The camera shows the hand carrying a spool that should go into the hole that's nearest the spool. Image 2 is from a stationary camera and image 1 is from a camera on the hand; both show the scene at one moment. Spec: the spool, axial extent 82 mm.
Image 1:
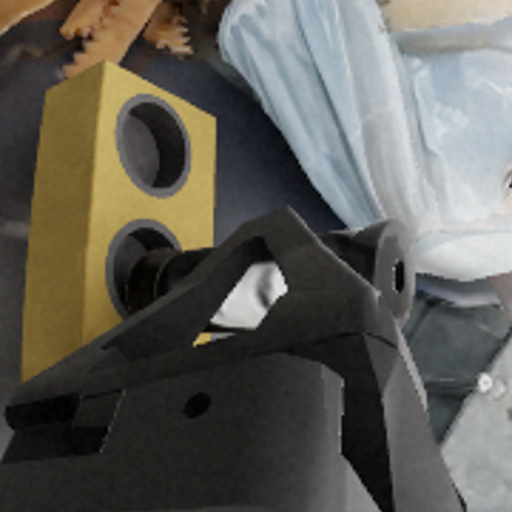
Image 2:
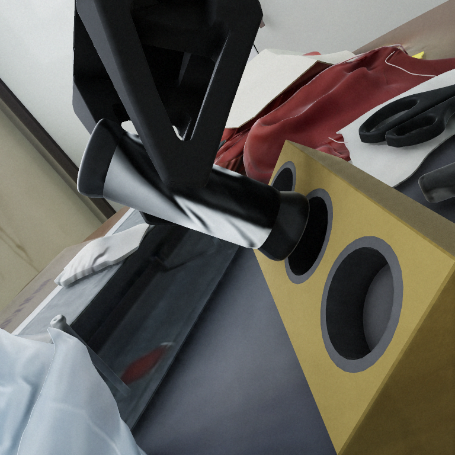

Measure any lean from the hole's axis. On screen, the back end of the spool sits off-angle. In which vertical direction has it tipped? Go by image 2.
Up
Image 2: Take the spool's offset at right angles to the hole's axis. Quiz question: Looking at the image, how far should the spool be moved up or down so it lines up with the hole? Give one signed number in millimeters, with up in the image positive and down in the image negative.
-1.3 mm
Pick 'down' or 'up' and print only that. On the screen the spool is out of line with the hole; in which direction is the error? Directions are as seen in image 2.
up
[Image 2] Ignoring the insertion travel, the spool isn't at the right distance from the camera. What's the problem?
It's too far from the camera.
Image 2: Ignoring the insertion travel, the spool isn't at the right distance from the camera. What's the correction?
Bring it closer to the camera.
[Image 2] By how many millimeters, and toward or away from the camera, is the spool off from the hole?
6.3 mm away from the camera.
